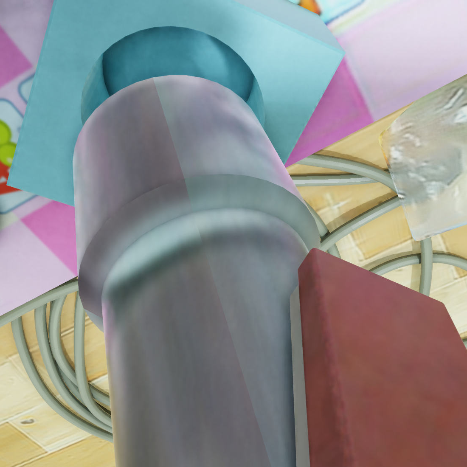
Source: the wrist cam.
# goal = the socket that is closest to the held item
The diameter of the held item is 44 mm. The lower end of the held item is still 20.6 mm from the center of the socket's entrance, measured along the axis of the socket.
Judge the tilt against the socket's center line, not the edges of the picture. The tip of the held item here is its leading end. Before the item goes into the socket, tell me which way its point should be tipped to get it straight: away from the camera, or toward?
Away
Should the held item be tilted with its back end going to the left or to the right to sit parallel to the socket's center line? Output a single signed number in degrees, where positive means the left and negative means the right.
+12
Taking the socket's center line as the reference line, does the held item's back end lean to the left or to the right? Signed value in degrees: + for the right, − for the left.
+12
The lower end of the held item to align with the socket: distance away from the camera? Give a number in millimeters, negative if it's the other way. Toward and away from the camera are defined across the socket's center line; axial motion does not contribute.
-2.3
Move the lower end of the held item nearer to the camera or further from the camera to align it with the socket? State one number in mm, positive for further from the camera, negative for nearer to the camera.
-2.3
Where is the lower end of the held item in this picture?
[173, 165]
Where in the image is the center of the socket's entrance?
[174, 119]
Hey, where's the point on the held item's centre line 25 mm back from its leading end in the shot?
[193, 234]
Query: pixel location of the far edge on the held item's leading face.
[164, 238]
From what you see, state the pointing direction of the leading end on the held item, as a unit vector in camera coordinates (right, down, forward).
[-0.26, -0.61, 0.74]
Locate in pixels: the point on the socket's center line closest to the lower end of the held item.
[170, 155]
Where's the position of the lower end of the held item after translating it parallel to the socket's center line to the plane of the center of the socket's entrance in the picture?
[176, 127]
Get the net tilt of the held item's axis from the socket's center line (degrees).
13
